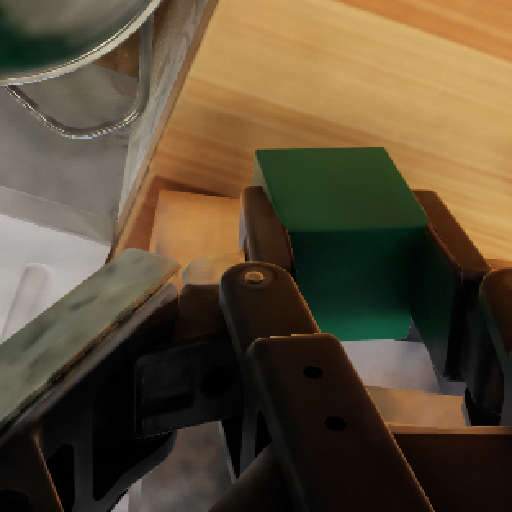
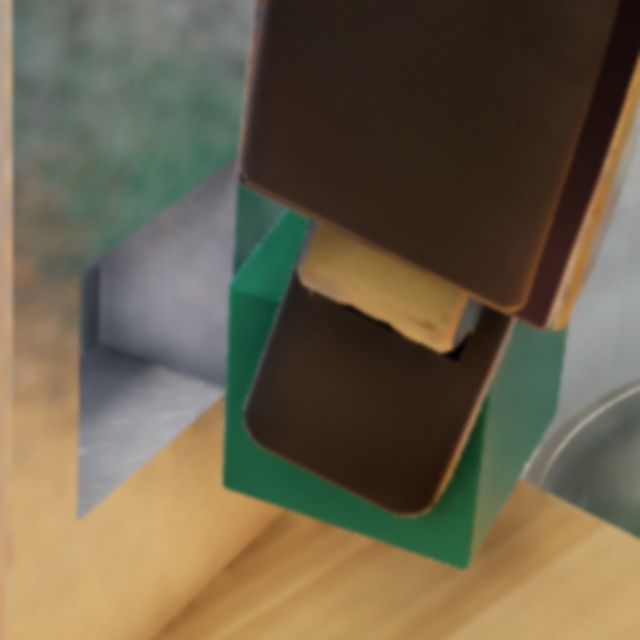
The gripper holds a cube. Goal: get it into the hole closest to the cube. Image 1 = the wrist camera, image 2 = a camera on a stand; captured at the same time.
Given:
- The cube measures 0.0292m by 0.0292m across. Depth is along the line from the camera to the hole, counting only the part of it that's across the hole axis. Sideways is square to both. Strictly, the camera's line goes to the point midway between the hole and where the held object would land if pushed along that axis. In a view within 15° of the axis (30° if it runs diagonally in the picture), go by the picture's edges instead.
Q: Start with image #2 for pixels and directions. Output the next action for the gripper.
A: Tilt the cube's tail end 6° toward the camera, pivoting on its leading end. Roll it 7° clockwise, as seen from its tail end. Shift the cube 6.7 mm down in the image and 17.6 mm toward the camera. Then guide it straight in.
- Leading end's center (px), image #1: [320, 294]
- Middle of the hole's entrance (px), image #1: [400, 334]
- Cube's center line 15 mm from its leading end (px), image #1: [329, 240]
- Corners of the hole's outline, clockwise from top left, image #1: [322, 277], [448, 292], [488, 399], [343, 383]
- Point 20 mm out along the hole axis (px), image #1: [428, 266]
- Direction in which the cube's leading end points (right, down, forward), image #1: [-0.04, 0.88, 0.48]
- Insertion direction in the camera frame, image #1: [-0.15, 0.85, 0.51]
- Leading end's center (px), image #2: [279, 313]
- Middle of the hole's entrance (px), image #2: [159, 336]
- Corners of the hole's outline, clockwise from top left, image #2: [80, 272], [239, 154], [227, 391], [76, 523]
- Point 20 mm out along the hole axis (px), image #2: [323, 395]
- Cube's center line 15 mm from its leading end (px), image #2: [404, 352]
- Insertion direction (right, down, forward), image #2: [-0.85, -0.29, 0.44]
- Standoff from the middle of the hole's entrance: 4.5 mm
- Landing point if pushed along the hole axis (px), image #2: [245, 301]
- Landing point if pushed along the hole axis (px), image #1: [315, 308]
